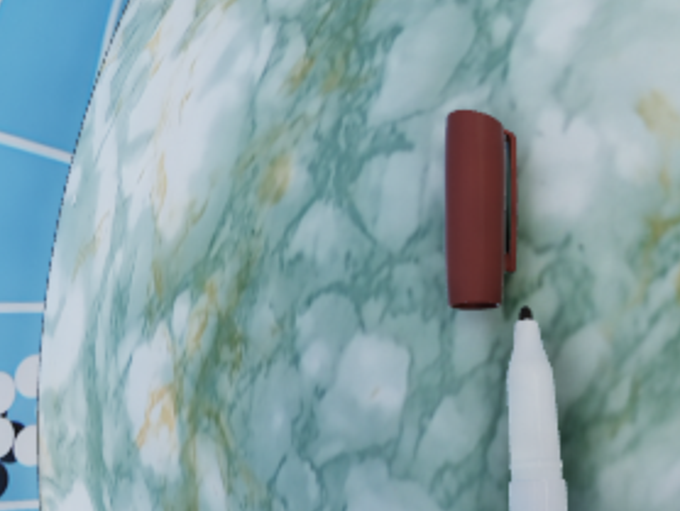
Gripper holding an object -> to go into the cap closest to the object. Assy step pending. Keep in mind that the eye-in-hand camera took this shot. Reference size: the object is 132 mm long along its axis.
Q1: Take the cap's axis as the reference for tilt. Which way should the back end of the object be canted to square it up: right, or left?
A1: It should be canted left.
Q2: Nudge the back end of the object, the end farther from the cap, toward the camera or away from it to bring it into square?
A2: Away from it
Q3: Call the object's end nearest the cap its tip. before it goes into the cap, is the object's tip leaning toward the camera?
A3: no
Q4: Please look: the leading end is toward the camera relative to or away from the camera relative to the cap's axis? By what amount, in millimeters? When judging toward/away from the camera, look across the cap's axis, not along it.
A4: Hard to tell from this view: somewhere between 12.0 mm toward and 1.0 mm away. I'd look again from closer, or from another side.
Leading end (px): (525, 306)
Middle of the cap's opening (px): (475, 306)
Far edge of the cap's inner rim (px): (476, 309)
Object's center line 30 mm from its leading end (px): (535, 466)
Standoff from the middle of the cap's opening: 1.1 mm
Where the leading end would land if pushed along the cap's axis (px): (525, 300)
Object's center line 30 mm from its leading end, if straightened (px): (526, 465)
